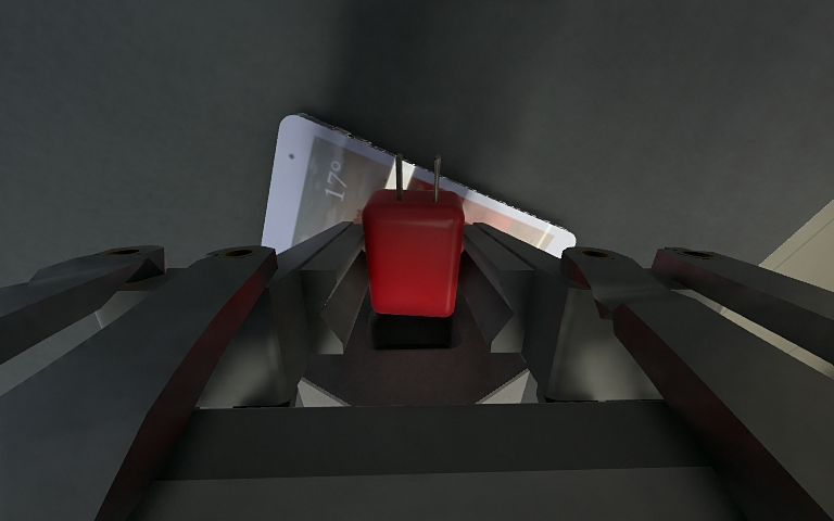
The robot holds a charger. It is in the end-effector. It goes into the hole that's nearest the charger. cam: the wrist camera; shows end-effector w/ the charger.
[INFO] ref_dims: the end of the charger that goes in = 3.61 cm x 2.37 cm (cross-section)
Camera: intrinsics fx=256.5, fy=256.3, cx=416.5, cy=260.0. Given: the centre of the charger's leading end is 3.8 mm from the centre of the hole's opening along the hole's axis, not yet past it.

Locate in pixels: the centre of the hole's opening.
[412, 325]
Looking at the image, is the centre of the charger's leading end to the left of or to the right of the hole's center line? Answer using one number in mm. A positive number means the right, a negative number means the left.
0
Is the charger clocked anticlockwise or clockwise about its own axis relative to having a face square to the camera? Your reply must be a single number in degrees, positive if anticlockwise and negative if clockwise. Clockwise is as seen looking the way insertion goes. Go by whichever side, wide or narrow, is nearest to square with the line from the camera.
-5.5
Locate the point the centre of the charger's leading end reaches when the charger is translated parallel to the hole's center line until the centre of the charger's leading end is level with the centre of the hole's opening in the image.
[413, 307]
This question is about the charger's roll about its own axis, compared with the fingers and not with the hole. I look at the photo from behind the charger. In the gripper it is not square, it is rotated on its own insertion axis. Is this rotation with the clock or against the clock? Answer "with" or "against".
with
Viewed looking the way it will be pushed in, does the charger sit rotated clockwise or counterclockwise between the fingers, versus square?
clockwise
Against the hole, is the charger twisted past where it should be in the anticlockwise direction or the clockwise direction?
clockwise
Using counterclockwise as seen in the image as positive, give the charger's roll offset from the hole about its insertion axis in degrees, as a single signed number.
-6.4
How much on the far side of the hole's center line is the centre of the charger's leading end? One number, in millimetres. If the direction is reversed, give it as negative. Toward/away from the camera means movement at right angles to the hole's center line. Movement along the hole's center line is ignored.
12
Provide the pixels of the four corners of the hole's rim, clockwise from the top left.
[370, 307], [453, 305], [463, 348], [361, 350]
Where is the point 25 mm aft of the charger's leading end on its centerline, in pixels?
[413, 255]
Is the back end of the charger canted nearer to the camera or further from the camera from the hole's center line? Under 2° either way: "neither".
Nearer
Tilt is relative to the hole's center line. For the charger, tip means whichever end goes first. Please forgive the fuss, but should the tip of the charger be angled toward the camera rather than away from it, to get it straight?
Yes
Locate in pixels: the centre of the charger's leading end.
[413, 301]
